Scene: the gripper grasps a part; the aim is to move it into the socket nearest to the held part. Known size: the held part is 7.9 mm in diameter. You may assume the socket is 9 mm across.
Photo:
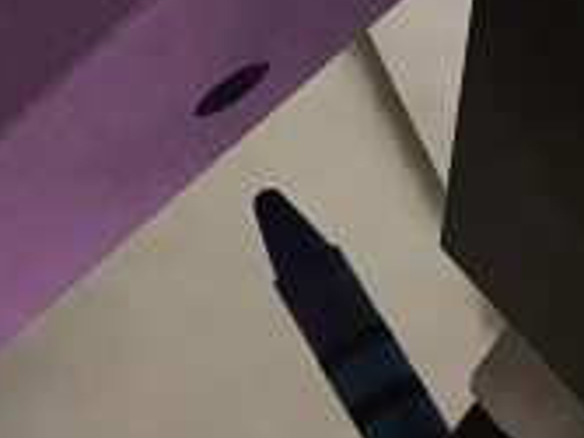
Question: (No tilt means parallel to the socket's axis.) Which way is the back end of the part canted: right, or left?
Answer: It's canted left.
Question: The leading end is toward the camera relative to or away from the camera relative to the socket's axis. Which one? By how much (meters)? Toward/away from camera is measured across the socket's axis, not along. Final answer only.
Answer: Away, 0.008 m
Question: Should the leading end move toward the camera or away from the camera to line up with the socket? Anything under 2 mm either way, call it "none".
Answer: Toward
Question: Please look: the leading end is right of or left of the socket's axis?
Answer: Left
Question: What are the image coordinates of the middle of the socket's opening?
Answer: x=231, y=89
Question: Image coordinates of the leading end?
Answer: x=262, y=191
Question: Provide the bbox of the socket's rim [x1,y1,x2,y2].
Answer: [193, 61, 269, 117]
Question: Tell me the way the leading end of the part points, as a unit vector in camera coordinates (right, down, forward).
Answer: [-0.50, -0.81, 0.31]
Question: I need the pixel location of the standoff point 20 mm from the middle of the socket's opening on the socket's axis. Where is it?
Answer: x=344, y=251
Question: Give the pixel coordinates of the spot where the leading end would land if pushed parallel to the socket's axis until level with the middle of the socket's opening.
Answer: x=217, y=126
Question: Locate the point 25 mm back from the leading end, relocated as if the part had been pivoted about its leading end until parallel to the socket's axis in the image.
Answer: x=401, y=393
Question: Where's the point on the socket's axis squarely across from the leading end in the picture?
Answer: x=278, y=156
